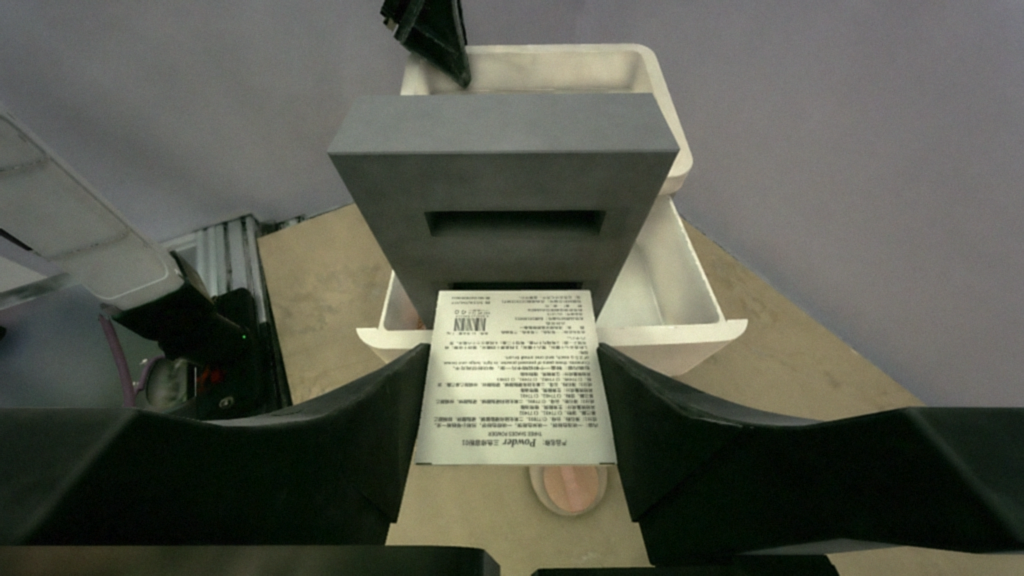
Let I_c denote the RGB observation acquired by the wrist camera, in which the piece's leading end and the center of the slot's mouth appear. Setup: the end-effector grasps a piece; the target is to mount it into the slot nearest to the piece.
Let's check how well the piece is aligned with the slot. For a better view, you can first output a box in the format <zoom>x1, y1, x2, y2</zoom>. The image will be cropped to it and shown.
<zoom>390, 220, 690, 520</zoom>
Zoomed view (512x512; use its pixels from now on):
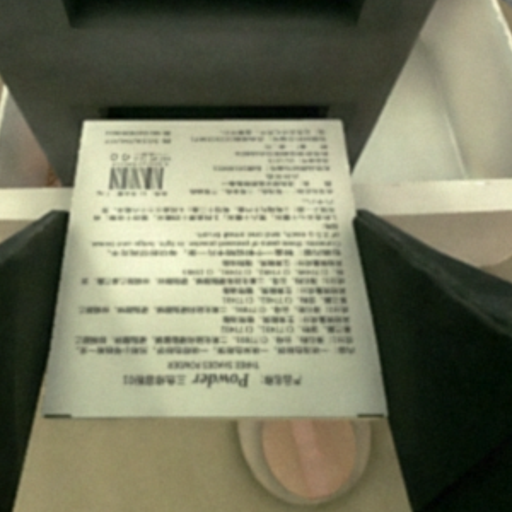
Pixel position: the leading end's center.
(212,132)
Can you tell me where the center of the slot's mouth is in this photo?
(213,119)
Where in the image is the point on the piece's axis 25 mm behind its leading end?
(212,207)
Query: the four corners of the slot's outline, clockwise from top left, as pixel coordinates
(97,106), (330,105), (321,130), (105,131)
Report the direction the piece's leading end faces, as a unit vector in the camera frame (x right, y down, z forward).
[0.00, -0.85, 0.53]
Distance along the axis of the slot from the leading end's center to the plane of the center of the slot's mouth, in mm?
14 mm
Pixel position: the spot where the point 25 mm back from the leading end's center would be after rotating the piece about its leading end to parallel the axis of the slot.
(212,207)
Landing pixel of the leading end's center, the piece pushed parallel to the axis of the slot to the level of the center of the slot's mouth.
(212,94)
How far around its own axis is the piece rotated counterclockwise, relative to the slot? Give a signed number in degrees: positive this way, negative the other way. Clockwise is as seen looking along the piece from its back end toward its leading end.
0
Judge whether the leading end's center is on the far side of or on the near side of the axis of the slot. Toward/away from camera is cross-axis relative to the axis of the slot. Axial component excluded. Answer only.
near side
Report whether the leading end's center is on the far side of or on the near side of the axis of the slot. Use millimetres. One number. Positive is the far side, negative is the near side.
-15
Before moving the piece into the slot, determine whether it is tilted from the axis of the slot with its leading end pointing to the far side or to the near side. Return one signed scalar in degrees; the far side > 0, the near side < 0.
-1
